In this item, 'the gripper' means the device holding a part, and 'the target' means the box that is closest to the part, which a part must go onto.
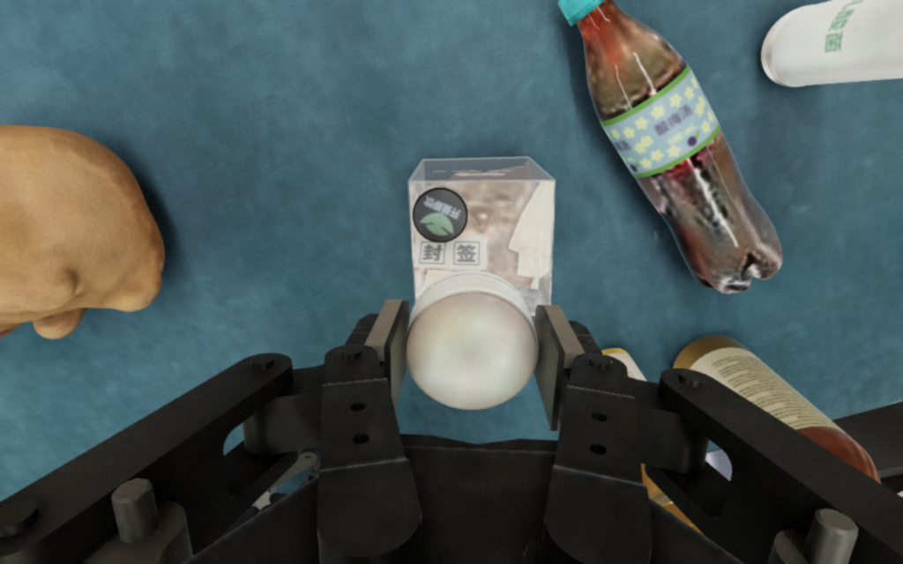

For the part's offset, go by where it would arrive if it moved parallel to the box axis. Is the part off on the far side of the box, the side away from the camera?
No
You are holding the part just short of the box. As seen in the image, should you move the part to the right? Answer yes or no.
Yes
